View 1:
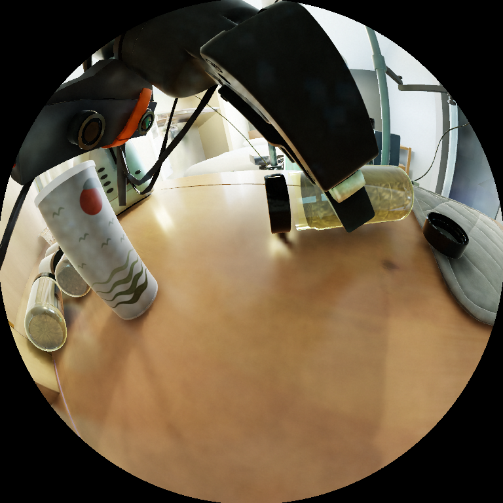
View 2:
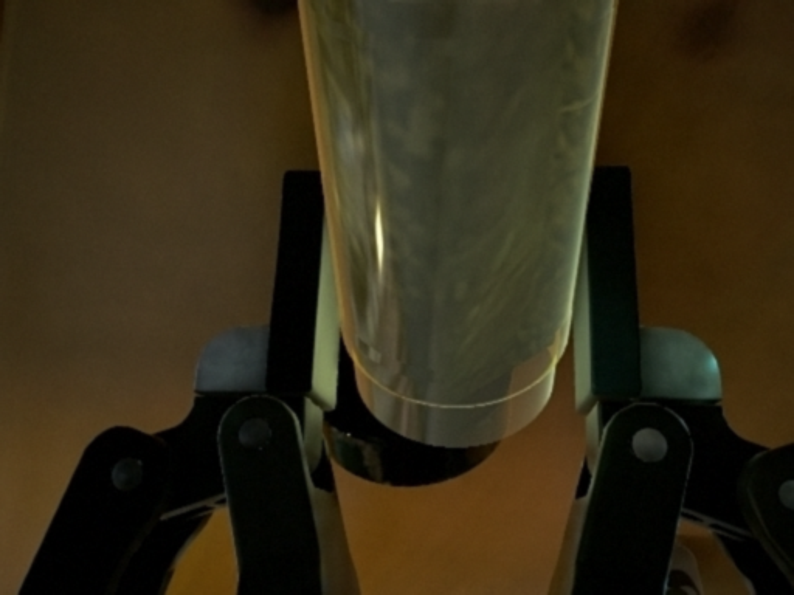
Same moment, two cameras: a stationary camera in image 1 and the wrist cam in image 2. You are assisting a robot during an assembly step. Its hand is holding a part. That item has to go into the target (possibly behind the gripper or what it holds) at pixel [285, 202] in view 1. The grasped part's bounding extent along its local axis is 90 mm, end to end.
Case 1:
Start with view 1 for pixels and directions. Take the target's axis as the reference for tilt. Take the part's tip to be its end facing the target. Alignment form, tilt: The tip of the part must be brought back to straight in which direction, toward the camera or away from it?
The tip must be brought back 3.2° toward the camera.

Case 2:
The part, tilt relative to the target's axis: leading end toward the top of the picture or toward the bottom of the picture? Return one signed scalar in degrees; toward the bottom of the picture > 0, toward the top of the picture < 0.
+2.0

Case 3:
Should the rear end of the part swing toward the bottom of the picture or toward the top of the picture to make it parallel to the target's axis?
down

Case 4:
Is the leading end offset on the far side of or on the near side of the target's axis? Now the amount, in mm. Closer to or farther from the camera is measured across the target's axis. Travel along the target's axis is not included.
11.1 mm to the near side

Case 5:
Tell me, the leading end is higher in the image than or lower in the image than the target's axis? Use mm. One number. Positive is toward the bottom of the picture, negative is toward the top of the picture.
-0.2
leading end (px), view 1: [293, 201]
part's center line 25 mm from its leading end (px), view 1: [328, 197]
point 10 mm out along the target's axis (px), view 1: [299, 201]
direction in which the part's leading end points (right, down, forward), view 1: [-0.97, 0.13, 0.18]
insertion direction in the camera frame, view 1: [-0.99, 0.11, 0.12]
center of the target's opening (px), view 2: [407, 363]
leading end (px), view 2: [454, 366]
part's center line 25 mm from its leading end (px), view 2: [454, 273]
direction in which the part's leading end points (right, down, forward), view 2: [0.05, 0.73, 0.68]
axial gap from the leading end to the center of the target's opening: 3.8 mm
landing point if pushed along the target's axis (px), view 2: [454, 379]
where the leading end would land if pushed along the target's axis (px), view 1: [287, 202]
